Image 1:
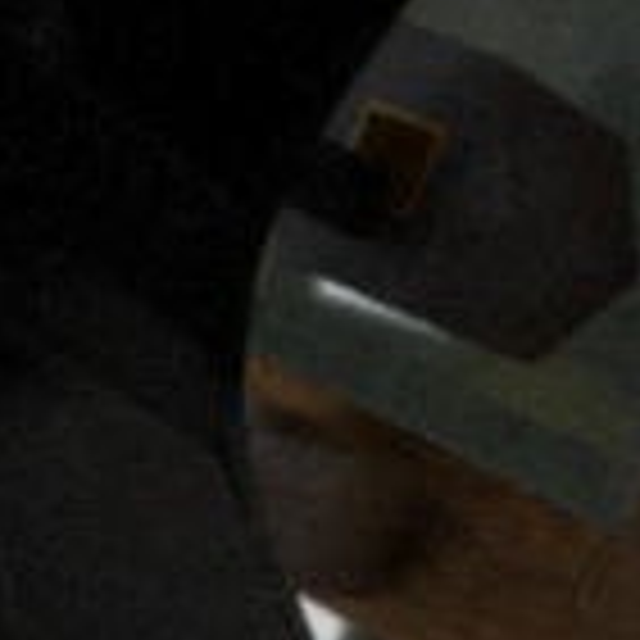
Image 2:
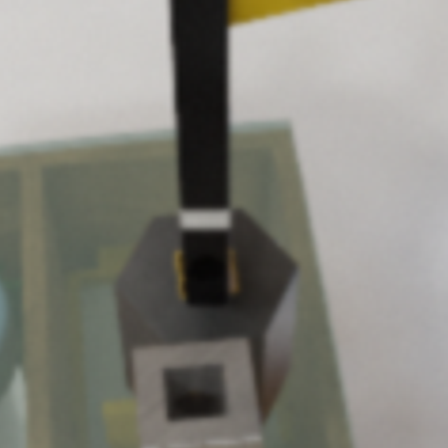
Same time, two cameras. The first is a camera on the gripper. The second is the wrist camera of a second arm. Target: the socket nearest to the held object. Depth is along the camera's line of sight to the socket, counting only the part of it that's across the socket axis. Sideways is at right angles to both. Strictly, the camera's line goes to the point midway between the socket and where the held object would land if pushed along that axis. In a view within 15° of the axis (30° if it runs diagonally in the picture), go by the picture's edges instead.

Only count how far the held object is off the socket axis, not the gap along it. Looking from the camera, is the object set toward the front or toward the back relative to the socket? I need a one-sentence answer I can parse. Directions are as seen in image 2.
It is set toward the front.
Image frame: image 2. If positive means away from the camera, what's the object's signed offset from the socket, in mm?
-5.9 mm
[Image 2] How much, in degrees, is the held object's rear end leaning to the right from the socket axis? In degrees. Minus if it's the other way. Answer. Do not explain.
0
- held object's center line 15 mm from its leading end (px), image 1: (303, 169)
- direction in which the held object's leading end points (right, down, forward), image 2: [0.05, 0.50, 0.86]
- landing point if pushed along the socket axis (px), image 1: (366, 201)
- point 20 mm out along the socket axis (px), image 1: (309, 117)
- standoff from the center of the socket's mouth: 0.8 mm
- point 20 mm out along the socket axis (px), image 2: (205, 210)
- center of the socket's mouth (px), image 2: (206, 272)
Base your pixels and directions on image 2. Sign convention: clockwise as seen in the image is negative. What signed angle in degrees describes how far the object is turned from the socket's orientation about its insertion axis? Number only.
-6
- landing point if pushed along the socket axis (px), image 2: (207, 295)
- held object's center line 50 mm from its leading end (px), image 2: (202, 119)
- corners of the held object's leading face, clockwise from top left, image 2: (188, 277), (226, 277), (227, 308), (187, 309)
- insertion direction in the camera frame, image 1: [0.56, 0.25, 0.79]
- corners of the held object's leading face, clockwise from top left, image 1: (355, 158), (403, 185), (370, 242), (323, 214)
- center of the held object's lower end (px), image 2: (207, 293)
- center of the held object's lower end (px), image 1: (363, 200)
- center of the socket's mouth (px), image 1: (388, 159)
